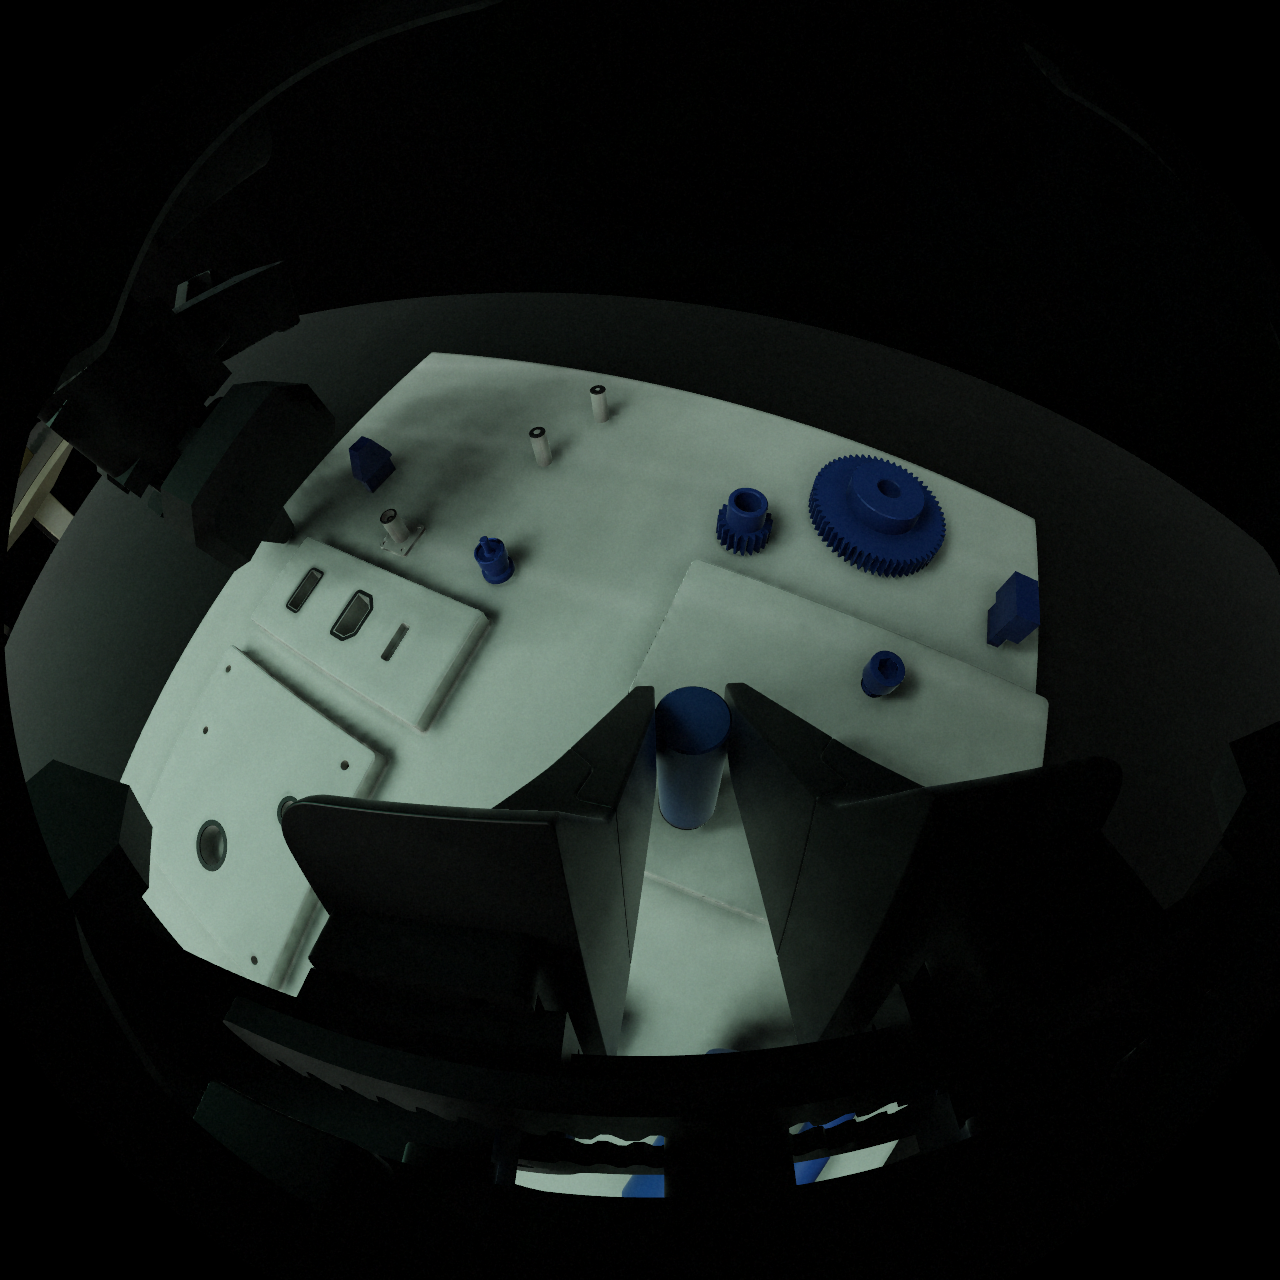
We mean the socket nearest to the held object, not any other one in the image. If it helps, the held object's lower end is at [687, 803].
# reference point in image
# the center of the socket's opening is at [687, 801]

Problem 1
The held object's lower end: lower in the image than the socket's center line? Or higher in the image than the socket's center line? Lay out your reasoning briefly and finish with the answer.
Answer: Leading end at [687, 803], socket at [687, 801]
Gap along the axis ≈ 7.4 mm
Pushed straight in, it lands at [686, 806]
Its miss has a component of 4.9 px down in the image
Scale that way ≈ 3.3 px/mm
Offset = 4.9 / 3.3 = 1.5 mm
Answer: lower

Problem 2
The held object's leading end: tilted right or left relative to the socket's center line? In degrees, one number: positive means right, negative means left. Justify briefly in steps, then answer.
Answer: Leading end at [687, 803]
30 mm back along its center line: [690, 758]
If it were straight, that would be at [692, 785]
The difference has a component of 0.9 px left
At about 4.4 px/mm, that's 0.9 / 4.4 = 0.2 mm
Its top leans asin(0.2 / 30) = 0° that way
Answer: 0

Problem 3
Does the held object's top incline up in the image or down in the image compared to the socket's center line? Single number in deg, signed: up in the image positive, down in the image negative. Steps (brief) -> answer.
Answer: Leading end at [687, 803]
30 mm back along its center line: [690, 758]
If it were straight, that would be at [692, 785]
The difference has a component of 27.1 px up in the image
At about 4.28 px/mm, that's 27.1 / 4.28 = 6.3 mm
Its top leans asin(6.3 / 30) = 12° that way, so its leading end points down in the image
Answer: 12

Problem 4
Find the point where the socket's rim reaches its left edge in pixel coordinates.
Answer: [658, 802]

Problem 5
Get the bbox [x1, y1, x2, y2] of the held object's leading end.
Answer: [659, 778, 715, 829]

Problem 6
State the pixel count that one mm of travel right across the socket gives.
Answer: 3.4

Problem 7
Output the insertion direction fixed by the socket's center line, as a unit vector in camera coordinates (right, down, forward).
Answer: [0.05, 0.44, 0.90]

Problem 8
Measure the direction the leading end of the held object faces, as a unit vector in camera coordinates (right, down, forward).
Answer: [0.06, 0.62, 0.78]

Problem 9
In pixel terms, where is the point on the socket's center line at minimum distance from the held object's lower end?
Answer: [688, 798]

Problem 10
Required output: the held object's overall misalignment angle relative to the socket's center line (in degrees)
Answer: 12°
